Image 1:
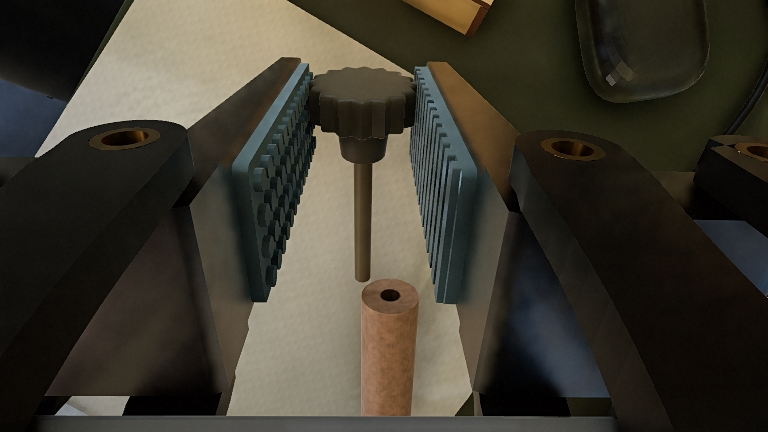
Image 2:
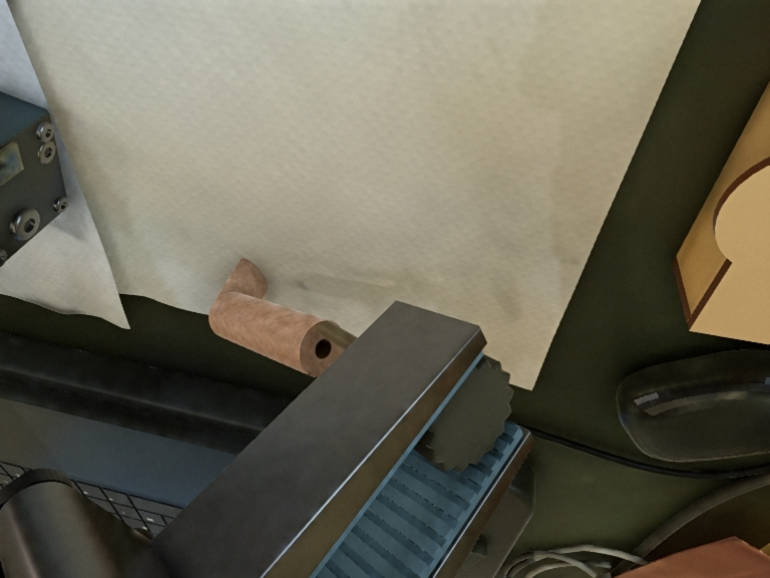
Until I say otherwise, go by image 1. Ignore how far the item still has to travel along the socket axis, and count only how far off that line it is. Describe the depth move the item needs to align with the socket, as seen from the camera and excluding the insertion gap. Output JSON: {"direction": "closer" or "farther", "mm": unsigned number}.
{"direction": "closer", "mm": 2}

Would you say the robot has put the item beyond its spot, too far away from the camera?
Yes

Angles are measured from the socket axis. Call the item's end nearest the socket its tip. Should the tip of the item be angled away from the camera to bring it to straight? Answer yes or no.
no

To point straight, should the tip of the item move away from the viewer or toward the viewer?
toward

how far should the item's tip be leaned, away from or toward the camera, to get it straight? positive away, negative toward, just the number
-8.6°

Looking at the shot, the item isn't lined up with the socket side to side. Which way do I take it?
Right
